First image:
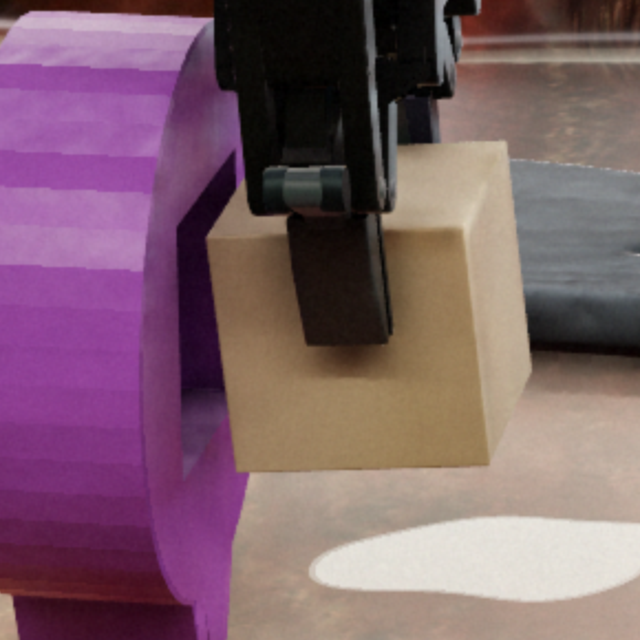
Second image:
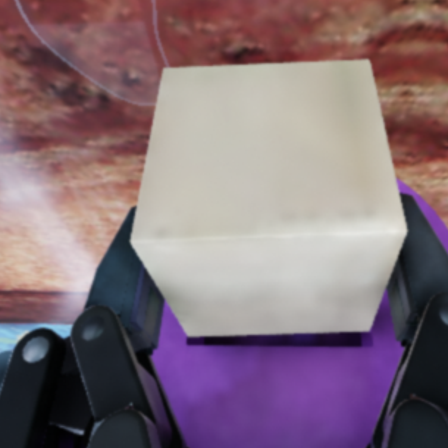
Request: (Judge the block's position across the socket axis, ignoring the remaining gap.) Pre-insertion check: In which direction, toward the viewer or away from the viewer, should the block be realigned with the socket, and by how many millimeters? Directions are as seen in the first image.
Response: Toward the viewer, 1 mm
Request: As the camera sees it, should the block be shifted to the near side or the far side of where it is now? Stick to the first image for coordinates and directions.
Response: the near side
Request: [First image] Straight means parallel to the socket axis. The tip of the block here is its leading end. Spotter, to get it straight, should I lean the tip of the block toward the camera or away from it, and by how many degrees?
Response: Toward the camera, 2°
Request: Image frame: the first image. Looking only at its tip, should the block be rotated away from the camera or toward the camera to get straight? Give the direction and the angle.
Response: Toward the camera, 2°
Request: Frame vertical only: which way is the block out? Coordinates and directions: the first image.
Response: Toward the top
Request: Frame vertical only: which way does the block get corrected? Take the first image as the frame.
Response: Toward the bottom
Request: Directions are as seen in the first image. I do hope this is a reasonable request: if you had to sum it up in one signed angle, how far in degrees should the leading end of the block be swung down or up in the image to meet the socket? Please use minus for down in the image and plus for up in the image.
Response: +5°
